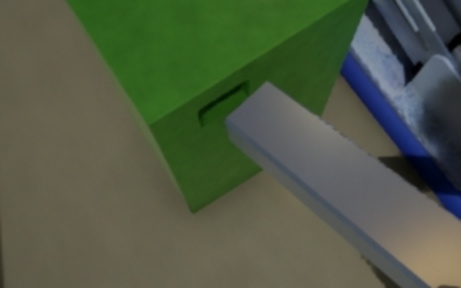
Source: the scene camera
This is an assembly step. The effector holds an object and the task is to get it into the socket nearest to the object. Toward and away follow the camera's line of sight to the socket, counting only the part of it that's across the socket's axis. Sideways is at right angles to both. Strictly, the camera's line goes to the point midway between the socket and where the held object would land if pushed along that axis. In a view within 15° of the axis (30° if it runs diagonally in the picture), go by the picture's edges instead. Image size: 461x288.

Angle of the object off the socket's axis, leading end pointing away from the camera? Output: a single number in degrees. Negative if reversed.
11

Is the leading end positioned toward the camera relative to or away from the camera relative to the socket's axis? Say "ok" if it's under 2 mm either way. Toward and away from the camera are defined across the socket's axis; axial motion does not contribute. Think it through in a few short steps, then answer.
Leading end at (249, 110), socket at (224, 104)
Gap along the axis ≈ 6.6 mm
Pushed straight in, it lands at (230, 83)
Its miss has a component of 11.2 px toward the camera
Scale that way ≈ 2.53 px/mm
Offset = 11.2 / 2.53 = 4.4 mm
Answer: toward

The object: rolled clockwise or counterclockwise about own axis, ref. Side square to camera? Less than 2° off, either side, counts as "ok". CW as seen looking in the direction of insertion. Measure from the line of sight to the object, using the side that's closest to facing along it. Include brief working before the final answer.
Across its leading end, its midline runs from (226, 130) to (271, 90)
Square to the camera, that would run from (231, 137) to (267, 82)
So it's rolled about 25° clockwise
Answer: clockwise

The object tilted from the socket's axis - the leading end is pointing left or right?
left

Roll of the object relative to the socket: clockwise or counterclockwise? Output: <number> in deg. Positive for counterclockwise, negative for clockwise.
1
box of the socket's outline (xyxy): [197, 78, 249, 128]
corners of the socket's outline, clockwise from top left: (197, 111), (249, 78), (248, 98), (200, 128)
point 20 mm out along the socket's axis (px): (277, 182)
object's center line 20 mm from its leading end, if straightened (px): (307, 195)
